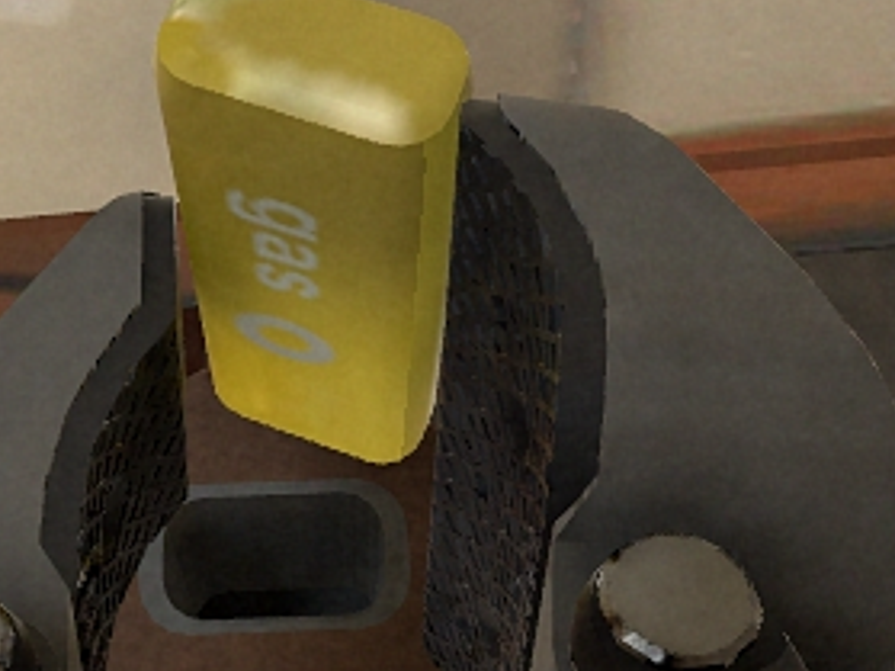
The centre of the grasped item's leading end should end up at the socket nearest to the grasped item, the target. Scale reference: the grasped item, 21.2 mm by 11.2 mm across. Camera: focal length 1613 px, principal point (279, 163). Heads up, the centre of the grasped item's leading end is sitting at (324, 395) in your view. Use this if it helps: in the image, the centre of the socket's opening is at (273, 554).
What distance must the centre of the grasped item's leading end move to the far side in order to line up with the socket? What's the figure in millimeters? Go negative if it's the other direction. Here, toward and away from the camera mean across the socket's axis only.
-11.2

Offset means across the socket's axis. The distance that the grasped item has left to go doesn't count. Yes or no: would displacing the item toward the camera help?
Yes

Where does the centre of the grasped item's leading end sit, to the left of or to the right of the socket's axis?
Right

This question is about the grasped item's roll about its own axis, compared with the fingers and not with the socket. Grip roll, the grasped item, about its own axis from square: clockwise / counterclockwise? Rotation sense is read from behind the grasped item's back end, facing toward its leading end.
Clockwise

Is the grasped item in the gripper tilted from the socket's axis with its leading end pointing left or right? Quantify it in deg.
Left, 0.2°

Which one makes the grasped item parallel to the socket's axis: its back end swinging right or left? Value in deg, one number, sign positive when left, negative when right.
+0.2

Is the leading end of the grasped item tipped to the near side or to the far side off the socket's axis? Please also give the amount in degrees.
Near side, 0.1°

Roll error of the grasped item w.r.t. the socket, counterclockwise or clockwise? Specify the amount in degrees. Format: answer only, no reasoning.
Clockwise, 22.9°

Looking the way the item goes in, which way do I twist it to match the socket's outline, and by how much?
Counterclockwise, 22.9°

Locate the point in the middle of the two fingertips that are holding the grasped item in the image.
(314, 220)

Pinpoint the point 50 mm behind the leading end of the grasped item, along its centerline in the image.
(314, 132)

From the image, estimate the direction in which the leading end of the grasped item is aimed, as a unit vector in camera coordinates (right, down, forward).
[0.04, 0.50, 0.87]

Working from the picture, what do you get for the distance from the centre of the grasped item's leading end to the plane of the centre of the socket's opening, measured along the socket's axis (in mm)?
13.6 mm

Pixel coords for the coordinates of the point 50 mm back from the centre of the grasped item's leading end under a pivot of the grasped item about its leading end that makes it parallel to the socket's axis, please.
(312, 134)

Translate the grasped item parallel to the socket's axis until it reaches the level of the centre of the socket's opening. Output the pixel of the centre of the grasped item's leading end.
(326, 443)
